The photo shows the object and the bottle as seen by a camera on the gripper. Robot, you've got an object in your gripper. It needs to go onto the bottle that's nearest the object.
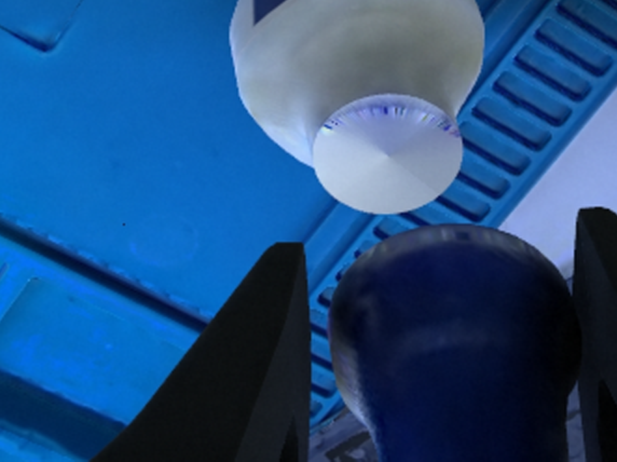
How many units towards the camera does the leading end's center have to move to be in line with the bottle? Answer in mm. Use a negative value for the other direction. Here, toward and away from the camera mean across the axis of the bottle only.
-3.1

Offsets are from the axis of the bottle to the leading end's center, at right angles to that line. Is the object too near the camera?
Yes

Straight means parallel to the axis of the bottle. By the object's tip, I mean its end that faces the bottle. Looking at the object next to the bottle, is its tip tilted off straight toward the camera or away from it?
Its tip is tilted off away from the camera.
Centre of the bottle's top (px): (387,156)
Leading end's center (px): (450,318)
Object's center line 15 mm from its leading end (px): (468,435)
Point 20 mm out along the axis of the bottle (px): (397,264)
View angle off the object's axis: 37 degrees
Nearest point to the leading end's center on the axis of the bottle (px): (405,350)
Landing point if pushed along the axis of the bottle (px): (422,129)
